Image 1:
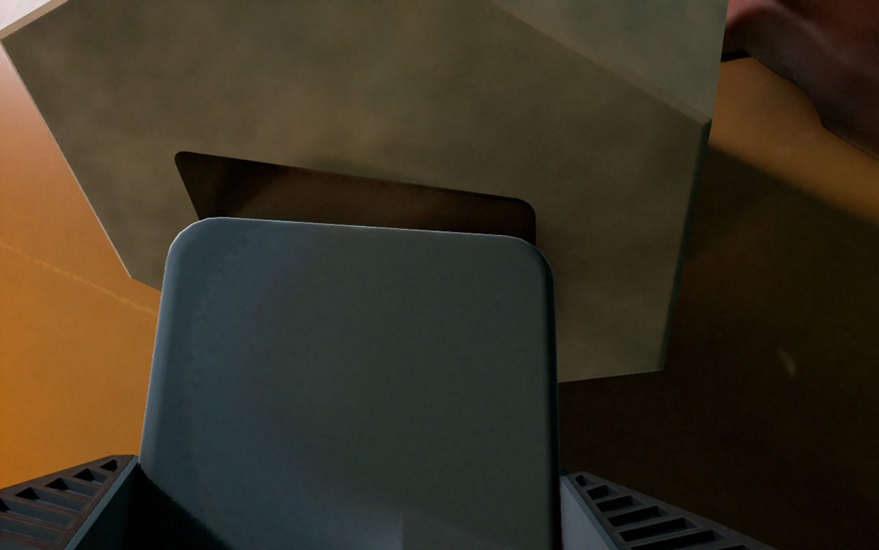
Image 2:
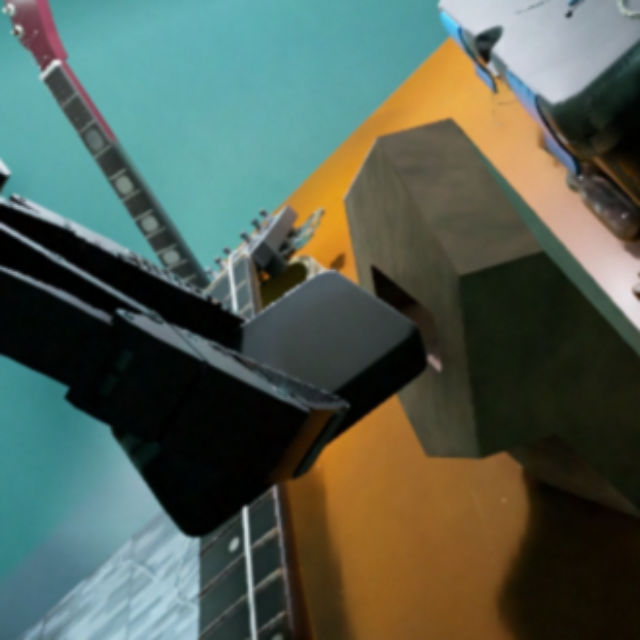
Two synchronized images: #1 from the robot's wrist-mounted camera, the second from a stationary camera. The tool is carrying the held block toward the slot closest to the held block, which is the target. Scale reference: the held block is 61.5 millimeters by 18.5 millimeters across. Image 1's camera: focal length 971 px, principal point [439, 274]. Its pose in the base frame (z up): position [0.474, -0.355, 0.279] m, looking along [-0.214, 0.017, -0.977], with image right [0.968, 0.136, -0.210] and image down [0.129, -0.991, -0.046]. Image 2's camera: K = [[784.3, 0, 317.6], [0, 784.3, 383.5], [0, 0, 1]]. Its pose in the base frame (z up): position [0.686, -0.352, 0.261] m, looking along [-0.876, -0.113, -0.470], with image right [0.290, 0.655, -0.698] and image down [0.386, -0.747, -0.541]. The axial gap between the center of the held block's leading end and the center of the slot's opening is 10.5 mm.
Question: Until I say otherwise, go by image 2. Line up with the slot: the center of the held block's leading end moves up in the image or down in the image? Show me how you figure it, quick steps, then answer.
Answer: Leading end at [380, 310], slot at [403, 313]
Gap along the axis ≈ 10.5 mm
Pushed straight in, it lands at [406, 303]
Its miss has a component of 9.4 px up in the image
Scale that way ≈ 2.64 px/mm
Offset = 9.4 / 2.64 = 3.6 mm
Final answer: down
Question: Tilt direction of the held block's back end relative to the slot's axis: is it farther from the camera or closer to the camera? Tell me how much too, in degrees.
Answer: closer, 5°
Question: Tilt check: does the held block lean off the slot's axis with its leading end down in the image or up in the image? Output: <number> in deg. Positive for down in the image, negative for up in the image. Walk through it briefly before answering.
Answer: Leading end at [380, 310]
50 mm back along its center line: [273, 388]
If it were straight, that would be at [252, 349]
The difference has a component of 43.1 px down in the image
At about 2.78 px/mm, that's 43.1 / 2.78 = 15.5 mm
Its back end leans asin(15.5 / 50) = 18° that way, so its leading end points up in the image
Final answer: -18
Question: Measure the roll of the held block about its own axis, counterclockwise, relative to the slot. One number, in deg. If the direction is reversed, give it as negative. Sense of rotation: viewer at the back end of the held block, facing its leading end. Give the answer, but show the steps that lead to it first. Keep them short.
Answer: Across its leading end, its midline runs from [374, 293] to [386, 327]
Matched to the slot, that would run from [371, 291] to [389, 329]
So it's rolled about 13° clockwise
Final answer: -13
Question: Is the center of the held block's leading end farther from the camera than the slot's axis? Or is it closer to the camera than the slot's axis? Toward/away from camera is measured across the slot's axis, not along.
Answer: closer
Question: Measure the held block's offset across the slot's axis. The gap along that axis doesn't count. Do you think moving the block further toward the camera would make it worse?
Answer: Yes
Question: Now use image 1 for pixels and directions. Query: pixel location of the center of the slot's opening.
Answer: [354, 218]
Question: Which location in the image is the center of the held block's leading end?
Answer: [364, 244]
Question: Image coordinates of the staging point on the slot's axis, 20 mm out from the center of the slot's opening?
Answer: [318, 307]
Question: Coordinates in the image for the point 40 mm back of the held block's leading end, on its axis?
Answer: [351, 484]
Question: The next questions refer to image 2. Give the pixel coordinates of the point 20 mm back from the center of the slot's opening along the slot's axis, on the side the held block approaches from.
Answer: [354, 328]
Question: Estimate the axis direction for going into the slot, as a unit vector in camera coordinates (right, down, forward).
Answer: [0.94, -0.29, 0.16]
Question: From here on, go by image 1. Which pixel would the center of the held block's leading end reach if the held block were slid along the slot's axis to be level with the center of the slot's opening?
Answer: [382, 198]
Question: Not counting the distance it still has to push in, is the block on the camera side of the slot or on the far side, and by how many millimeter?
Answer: On the camera side, 8.5 mm.
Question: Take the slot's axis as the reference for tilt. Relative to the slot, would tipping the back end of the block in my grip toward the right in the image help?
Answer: No
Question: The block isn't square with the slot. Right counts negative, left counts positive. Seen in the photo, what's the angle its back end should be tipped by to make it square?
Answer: 17°
